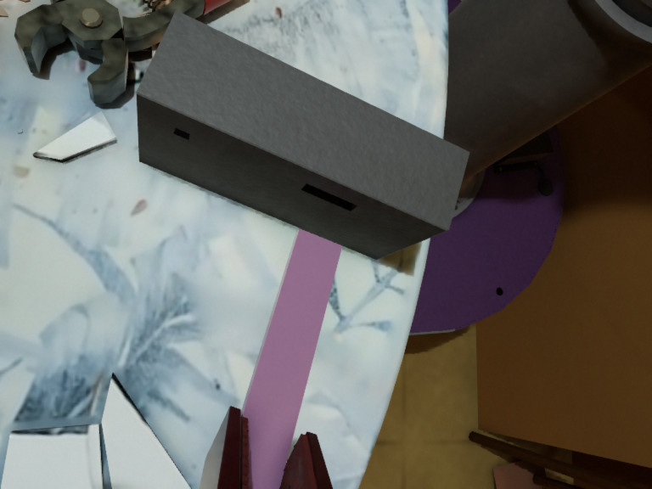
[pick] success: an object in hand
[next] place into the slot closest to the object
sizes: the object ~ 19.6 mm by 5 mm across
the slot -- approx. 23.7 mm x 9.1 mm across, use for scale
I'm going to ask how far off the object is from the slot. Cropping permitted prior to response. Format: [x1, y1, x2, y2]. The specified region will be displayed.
[160, 60, 490, 390]
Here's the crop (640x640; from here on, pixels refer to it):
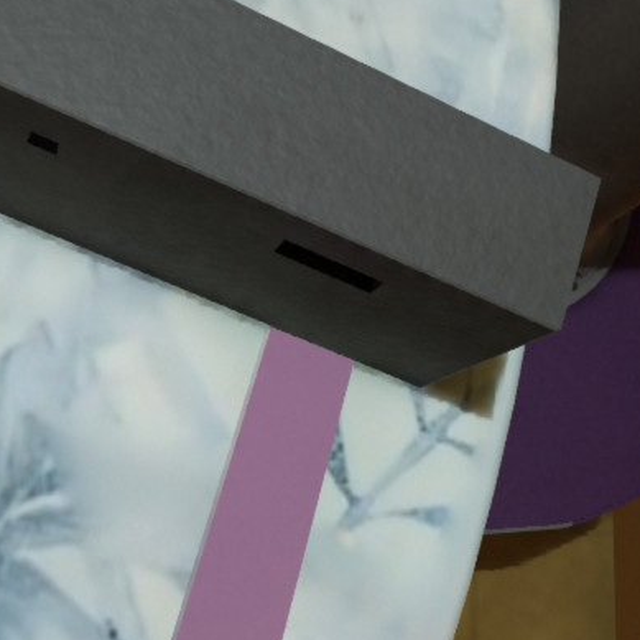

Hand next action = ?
Swing the object's back end 3° left and 10° away from the camera, pivoting on its leading end. Shift the object 1.7 mm left and 3.3 mm toward the camera. Then guide it straight in.
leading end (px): [309, 348]
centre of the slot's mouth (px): [328, 267]
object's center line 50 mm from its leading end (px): [246, 568]
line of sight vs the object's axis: 63°
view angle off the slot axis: 69°
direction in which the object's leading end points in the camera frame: [0.24, -0.86, 0.45]
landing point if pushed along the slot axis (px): [334, 274]
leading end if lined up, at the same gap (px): [303, 341]
